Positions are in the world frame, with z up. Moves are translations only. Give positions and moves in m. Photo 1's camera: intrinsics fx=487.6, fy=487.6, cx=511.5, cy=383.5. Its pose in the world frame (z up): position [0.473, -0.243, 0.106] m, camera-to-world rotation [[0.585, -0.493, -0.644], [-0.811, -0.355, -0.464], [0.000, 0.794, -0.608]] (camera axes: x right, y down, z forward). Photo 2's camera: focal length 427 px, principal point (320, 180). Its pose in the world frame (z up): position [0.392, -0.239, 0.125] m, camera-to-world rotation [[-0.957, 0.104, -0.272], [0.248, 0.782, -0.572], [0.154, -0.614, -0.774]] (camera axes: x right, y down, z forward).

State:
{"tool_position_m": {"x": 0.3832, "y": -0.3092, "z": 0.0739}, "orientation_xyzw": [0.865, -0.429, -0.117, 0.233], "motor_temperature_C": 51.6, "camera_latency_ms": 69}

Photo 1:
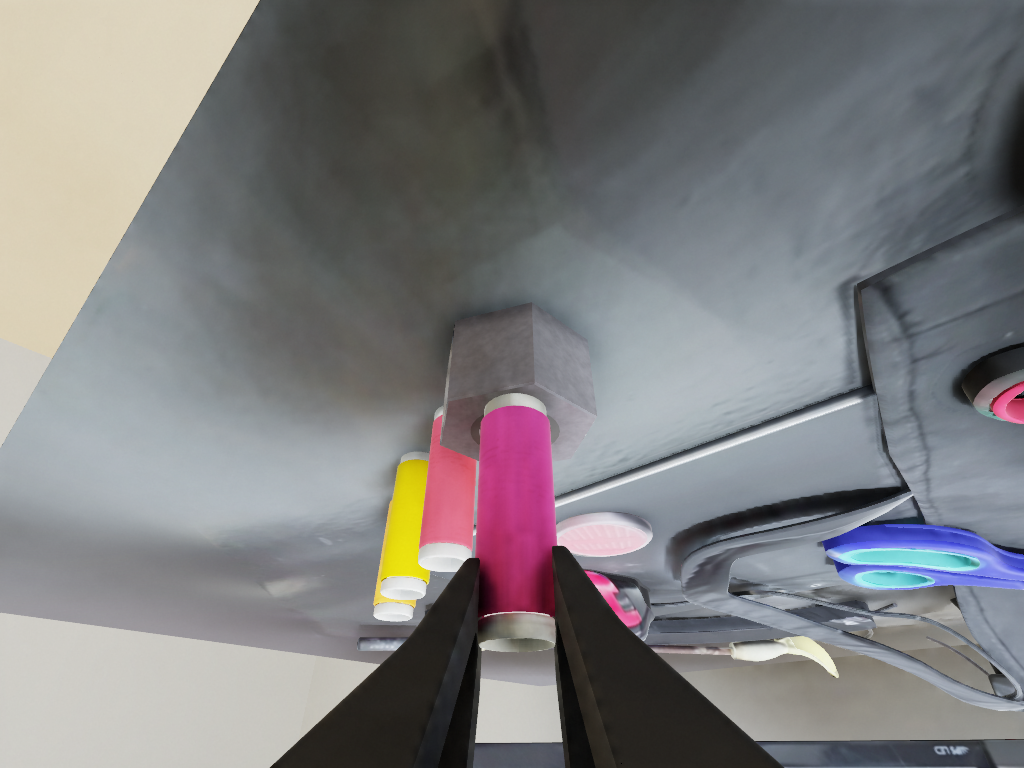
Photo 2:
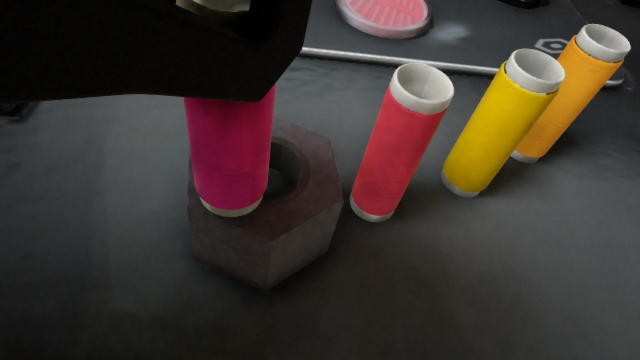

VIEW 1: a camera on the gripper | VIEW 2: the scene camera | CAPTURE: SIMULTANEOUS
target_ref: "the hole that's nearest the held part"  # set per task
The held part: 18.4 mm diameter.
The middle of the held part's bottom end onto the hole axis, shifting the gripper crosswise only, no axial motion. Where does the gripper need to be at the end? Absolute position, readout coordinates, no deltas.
{"x": 0.3727, "y": -0.3168, "z": 0.0739}
